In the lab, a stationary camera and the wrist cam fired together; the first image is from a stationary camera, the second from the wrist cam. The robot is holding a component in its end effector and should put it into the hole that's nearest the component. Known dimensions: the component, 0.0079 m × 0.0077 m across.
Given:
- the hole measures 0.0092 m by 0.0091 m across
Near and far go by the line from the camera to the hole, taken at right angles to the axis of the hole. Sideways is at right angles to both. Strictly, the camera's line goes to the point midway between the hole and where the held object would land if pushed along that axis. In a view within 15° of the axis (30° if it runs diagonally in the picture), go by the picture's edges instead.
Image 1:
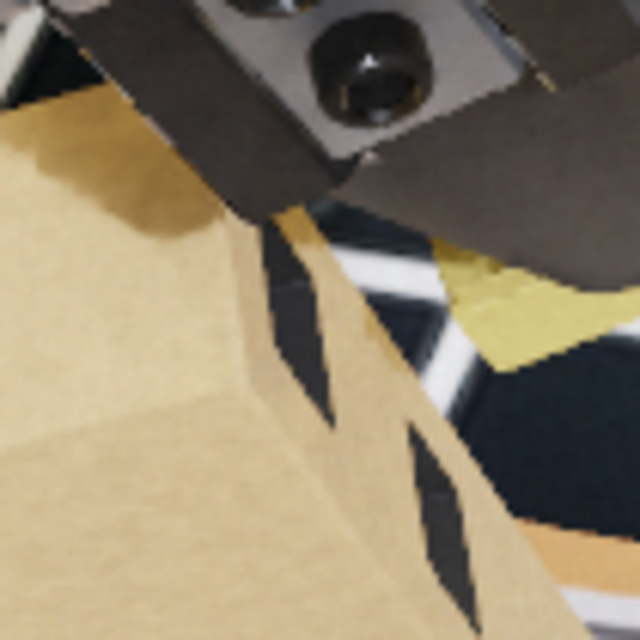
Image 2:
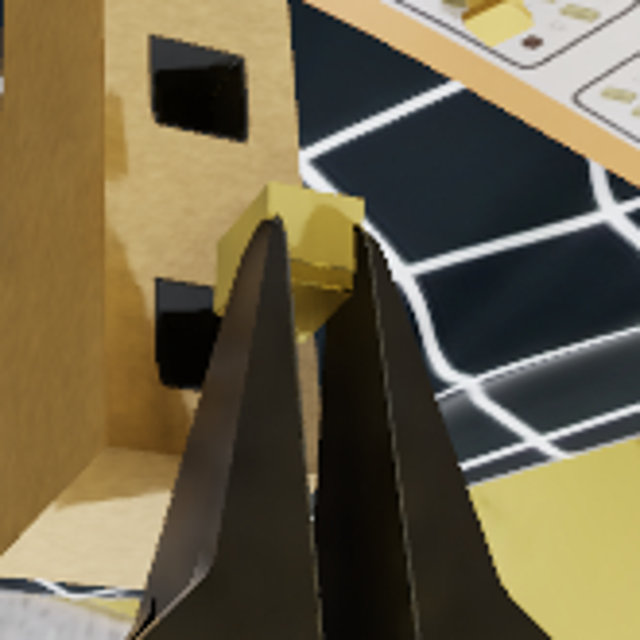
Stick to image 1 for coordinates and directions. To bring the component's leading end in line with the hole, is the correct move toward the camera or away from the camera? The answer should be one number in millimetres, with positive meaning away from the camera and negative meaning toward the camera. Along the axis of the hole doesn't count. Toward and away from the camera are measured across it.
+0.4
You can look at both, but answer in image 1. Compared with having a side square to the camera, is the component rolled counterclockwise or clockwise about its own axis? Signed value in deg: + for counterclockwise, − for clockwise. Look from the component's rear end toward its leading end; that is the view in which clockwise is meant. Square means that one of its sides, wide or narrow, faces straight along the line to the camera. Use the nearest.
-35
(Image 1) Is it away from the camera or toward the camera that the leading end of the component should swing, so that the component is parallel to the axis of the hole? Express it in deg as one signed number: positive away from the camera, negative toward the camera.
-2
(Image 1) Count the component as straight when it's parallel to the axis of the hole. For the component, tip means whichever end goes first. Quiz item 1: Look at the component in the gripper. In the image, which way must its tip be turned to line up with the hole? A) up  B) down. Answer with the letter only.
A
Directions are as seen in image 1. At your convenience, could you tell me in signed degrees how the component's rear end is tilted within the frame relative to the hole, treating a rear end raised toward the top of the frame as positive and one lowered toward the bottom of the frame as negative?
+7°
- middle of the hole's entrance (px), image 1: (294, 312)
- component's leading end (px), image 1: (454, 278)
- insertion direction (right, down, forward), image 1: [-0.88, 0.27, 0.38]
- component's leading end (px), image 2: (260, 294)
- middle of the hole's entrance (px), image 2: (210, 338)
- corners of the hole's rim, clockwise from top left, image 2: (158, 281), (256, 298), (262, 396), (161, 381)
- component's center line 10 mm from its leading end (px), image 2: (308, 244)
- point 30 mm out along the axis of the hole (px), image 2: (385, 155)
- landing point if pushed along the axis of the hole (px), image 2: (216, 341)
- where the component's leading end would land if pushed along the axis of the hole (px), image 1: (295, 320)
